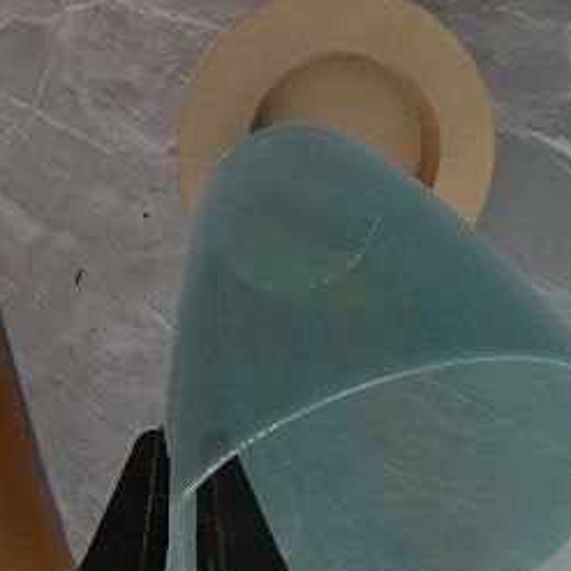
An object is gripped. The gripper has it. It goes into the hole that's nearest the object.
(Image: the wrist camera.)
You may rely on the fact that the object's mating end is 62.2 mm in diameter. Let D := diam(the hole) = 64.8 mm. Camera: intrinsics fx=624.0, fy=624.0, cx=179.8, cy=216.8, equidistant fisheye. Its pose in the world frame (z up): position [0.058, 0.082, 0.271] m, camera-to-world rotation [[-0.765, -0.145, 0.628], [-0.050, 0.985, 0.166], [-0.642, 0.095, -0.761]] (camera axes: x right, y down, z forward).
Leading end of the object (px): (292, 209)
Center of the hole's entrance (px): (348, 153)
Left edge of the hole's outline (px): (246, 152)
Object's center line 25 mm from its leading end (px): (309, 251)
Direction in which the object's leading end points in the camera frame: [-0.02, -0.46, 0.89]
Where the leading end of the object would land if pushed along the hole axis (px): (286, 202)
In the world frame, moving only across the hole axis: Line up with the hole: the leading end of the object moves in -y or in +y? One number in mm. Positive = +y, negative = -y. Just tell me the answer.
-16.6
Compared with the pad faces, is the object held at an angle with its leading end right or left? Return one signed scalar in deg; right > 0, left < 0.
-1
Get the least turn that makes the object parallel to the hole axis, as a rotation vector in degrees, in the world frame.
[10, 1, 9]
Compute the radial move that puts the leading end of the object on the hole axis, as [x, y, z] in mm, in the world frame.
[-14.8, -16.6, -11.2]
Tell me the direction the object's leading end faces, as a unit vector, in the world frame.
[0.64, -0.31, -0.71]
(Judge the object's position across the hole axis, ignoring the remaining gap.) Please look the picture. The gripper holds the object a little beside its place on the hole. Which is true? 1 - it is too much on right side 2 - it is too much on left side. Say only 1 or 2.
2
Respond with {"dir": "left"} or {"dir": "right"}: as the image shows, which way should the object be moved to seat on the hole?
{"dir": "right"}
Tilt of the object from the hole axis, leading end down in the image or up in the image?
Up
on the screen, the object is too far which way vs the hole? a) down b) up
a
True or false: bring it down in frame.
False
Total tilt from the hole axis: 13 degrees
